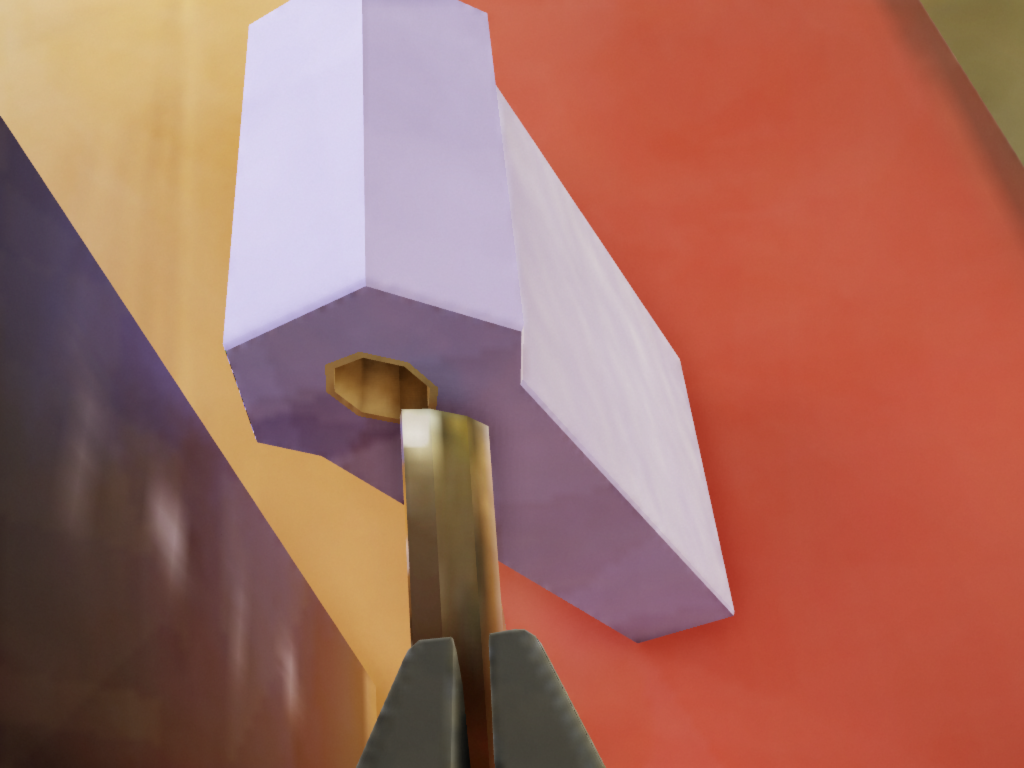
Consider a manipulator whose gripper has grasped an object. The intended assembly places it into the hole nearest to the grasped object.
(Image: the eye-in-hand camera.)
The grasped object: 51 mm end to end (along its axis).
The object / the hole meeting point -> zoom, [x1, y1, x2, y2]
[180, 240, 660, 720]
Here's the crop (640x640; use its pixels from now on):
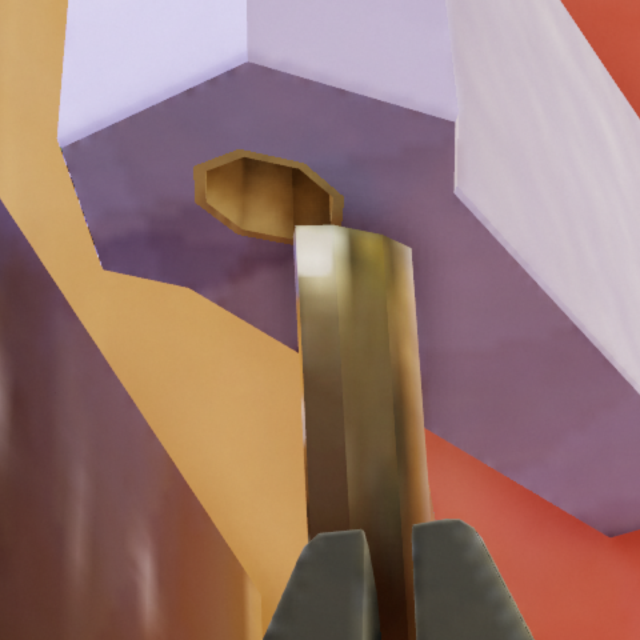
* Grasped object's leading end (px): (351, 233)
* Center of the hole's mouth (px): (270, 199)
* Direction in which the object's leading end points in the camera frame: [-0.08, -0.95, 0.29]
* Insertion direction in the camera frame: [-0.09, -0.81, 0.57]
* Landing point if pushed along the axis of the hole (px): (349, 196)
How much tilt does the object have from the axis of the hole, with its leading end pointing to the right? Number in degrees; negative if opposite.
-1
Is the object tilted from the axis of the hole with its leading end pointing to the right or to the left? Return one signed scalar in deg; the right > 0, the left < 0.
-1
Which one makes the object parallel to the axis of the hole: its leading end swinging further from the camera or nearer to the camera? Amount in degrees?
Further, 18°
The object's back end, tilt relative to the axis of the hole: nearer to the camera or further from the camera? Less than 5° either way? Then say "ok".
Further
